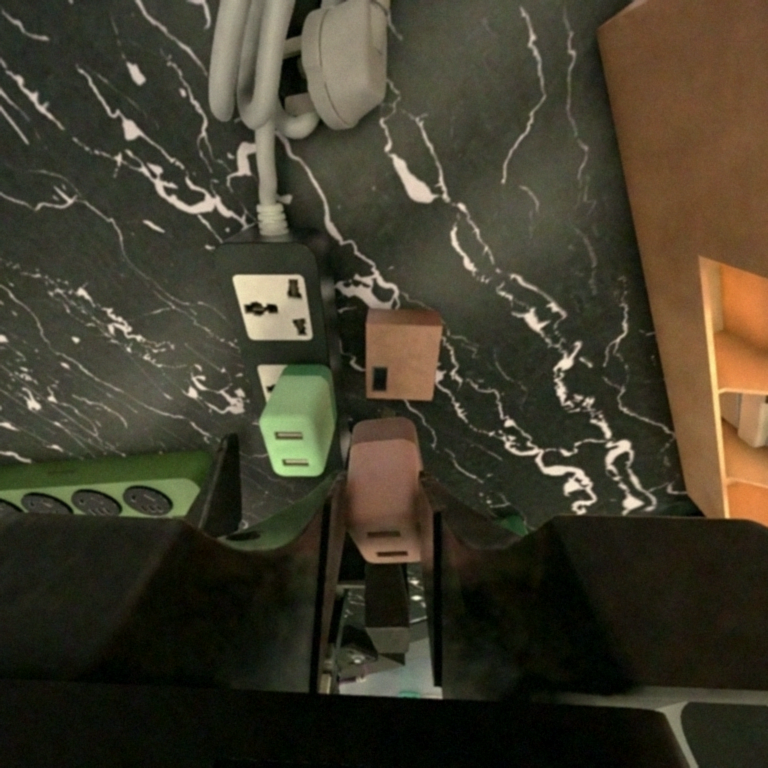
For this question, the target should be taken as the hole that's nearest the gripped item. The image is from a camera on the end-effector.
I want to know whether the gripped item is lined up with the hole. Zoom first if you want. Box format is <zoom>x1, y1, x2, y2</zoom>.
<zoom>240, 320, 470, 550</zoom>
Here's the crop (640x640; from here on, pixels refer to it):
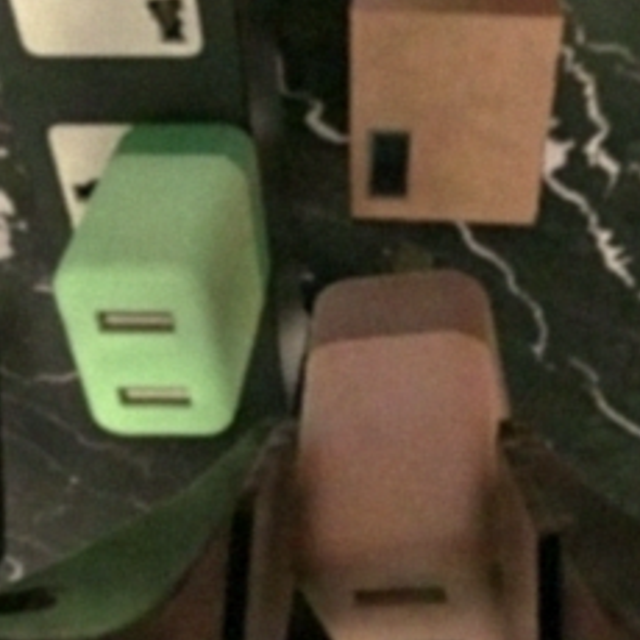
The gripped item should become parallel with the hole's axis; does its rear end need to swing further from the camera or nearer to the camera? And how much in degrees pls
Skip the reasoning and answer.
Nearer, 8°
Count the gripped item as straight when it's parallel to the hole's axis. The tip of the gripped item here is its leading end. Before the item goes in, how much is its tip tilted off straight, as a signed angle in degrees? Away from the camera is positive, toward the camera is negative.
-8°
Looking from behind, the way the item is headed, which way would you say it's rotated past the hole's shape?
Counterclockwise.
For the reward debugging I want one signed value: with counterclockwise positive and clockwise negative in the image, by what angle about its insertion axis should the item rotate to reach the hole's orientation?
-12°
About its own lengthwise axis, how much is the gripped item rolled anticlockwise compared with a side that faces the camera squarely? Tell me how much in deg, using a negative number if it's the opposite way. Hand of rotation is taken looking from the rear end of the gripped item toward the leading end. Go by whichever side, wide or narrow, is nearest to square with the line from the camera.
11
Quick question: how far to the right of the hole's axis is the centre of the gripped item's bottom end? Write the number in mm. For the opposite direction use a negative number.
7.0
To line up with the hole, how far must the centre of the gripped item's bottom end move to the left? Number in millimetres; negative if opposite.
7.0
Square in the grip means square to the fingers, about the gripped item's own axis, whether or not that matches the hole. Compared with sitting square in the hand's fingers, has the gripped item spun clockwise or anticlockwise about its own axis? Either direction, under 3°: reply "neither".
Anticlockwise
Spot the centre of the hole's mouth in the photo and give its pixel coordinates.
(388, 165)
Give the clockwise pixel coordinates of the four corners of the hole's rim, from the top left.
(369, 133), (408, 134), (406, 197), (368, 195)
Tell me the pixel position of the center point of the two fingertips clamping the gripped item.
(411, 414)
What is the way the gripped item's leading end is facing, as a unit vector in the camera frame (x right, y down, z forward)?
[0.03, -0.68, 0.73]
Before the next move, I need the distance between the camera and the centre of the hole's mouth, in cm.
19.3 cm
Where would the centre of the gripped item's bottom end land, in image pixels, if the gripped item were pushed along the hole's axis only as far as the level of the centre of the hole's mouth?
(421, 165)
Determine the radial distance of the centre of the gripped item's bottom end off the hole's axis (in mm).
7.0 mm
